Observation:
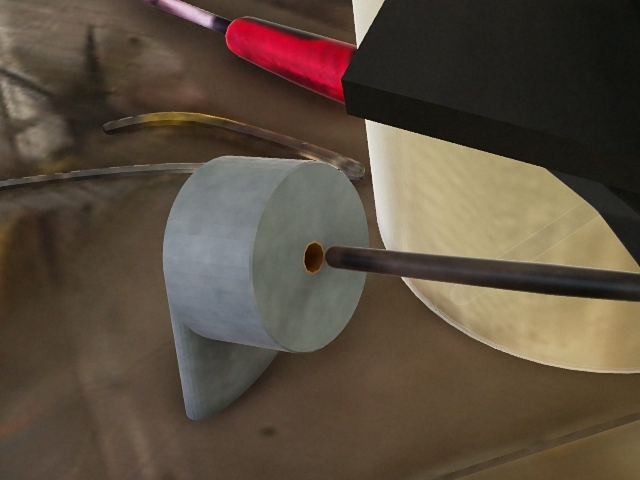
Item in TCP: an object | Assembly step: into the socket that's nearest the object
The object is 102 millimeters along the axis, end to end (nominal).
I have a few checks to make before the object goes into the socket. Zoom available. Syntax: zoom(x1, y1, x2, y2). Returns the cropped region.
zoom(280, 190, 440, 350)
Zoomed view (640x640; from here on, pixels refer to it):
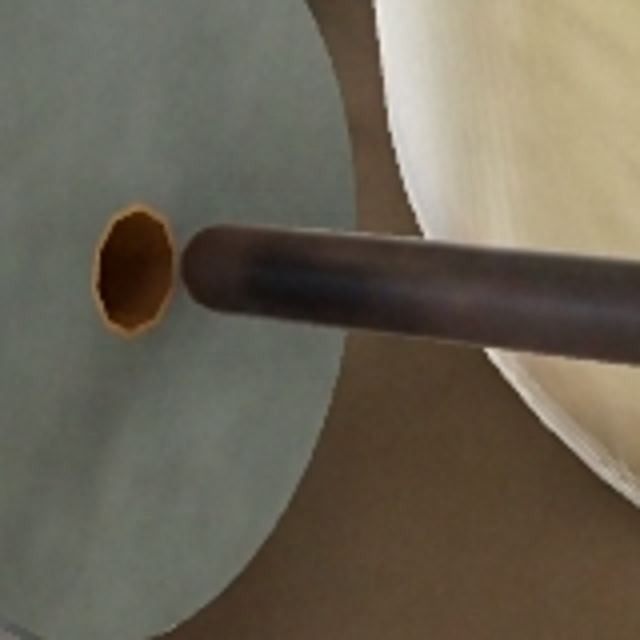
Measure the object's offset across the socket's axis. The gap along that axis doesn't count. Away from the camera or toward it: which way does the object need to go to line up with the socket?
toward
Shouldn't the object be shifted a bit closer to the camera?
Yes
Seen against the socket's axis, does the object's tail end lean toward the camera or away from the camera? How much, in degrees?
1° toward
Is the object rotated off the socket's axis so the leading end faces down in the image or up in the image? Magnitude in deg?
1° down
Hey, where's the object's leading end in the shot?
(188, 264)
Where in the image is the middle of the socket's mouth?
(135, 270)
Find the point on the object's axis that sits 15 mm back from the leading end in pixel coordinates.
(415, 286)
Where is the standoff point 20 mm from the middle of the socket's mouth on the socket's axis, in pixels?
(444, 305)
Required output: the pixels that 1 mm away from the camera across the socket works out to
11.4
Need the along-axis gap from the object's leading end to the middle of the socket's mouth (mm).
1.0
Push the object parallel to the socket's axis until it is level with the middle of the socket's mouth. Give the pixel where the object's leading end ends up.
(173, 263)
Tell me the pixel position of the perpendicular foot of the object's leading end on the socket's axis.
(150, 272)
